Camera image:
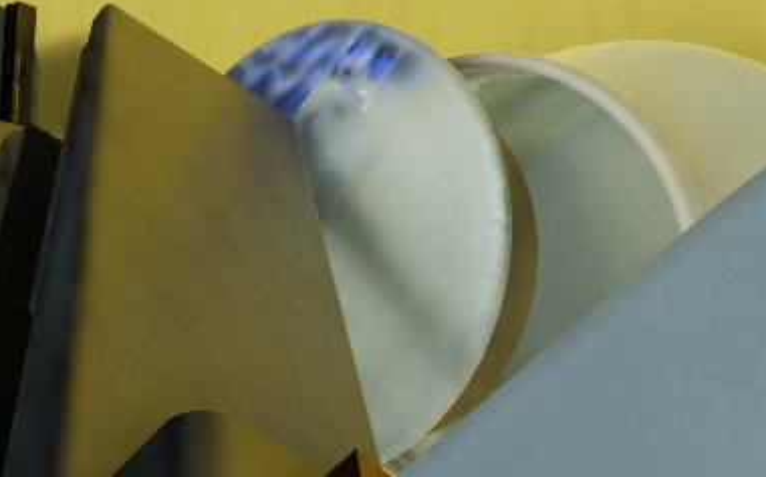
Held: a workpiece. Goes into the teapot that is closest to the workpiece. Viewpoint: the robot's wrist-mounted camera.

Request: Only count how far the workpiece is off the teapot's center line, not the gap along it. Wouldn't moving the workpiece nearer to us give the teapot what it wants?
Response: Yes

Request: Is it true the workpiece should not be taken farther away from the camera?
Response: Yes

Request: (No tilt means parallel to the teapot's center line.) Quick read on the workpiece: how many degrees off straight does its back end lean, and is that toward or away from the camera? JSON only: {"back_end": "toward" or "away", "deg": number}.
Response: {"back_end": "away", "deg": 2}

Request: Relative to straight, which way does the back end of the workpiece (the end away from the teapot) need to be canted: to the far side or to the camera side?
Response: Camera side

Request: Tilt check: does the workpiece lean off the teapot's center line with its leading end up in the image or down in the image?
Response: Down

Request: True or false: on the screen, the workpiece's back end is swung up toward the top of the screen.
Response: True

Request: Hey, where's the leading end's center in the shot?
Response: [373, 256]

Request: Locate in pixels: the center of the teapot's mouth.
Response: [464, 270]

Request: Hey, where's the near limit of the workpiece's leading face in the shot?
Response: [539, 275]

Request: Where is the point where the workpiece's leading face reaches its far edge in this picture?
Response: [246, 241]

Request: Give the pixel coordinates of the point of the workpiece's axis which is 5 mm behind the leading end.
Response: [351, 250]
